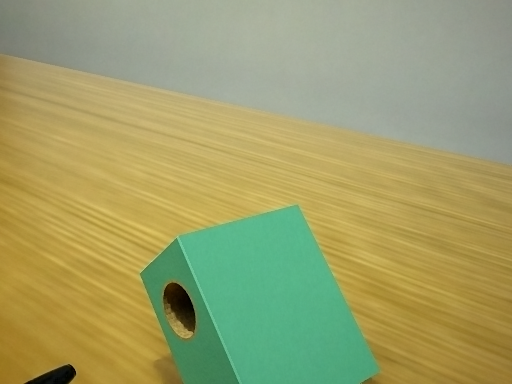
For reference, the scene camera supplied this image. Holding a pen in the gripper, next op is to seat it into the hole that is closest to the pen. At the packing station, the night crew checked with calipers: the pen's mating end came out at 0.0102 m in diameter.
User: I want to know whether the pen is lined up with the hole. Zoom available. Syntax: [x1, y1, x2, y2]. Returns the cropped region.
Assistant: [50, 154, 280, 384]
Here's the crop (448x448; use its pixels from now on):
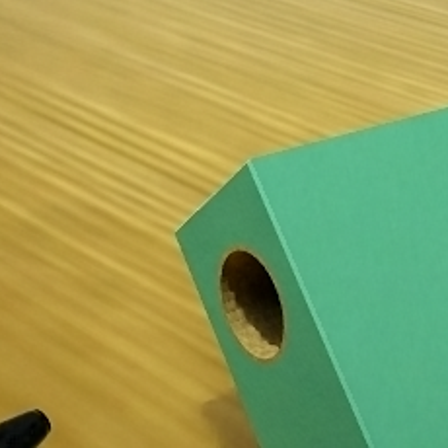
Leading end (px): (45, 418)
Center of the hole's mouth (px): (251, 304)
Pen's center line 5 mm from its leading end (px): (11, 442)
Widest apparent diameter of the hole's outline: 112 px
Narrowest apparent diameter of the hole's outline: 55 px
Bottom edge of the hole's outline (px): (269, 358)
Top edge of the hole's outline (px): (233, 251)
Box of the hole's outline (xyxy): [220, 250, 283, 358]
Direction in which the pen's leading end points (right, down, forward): [0.58, -0.35, 0.73]
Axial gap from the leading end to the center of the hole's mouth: 33.0 mm
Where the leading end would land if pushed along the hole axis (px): (264, 335)
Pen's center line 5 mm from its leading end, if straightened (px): (6, 433)
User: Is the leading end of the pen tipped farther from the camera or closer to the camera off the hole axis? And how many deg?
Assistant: Farther, 7°
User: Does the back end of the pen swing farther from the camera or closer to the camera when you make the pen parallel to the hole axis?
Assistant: Farther
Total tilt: 15°
